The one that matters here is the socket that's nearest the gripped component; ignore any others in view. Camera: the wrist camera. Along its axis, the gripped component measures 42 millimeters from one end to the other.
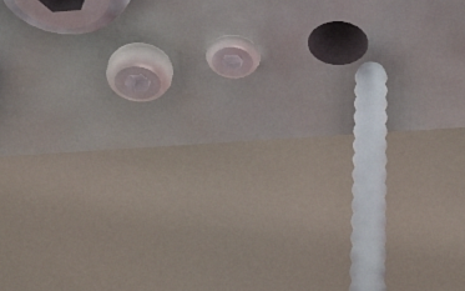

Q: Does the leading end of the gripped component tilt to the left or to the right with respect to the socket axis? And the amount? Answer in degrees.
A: 0 degrees
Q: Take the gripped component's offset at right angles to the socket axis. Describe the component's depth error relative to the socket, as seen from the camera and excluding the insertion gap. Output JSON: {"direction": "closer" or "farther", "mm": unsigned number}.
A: {"direction": "farther", "mm": 2.3}
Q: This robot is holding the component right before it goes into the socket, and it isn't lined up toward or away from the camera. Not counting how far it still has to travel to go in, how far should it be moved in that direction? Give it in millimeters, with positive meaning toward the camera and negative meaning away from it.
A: +2.3 mm
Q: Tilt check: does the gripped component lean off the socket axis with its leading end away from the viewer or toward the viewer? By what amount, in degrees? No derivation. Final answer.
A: Away, 1 degree
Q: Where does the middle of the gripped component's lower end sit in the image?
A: [371, 71]
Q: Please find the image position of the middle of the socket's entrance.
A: [338, 43]
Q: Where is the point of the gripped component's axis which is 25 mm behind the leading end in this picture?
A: [368, 272]
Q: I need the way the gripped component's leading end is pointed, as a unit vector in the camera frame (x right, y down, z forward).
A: [-0.01, -0.63, 0.77]
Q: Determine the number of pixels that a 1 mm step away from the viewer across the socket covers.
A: 7.1
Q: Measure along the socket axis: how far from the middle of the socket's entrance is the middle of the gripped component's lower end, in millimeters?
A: 1.6 mm
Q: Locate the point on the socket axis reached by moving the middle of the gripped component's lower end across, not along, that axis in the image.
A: [337, 54]
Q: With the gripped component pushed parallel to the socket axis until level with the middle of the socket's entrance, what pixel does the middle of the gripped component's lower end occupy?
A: [371, 60]
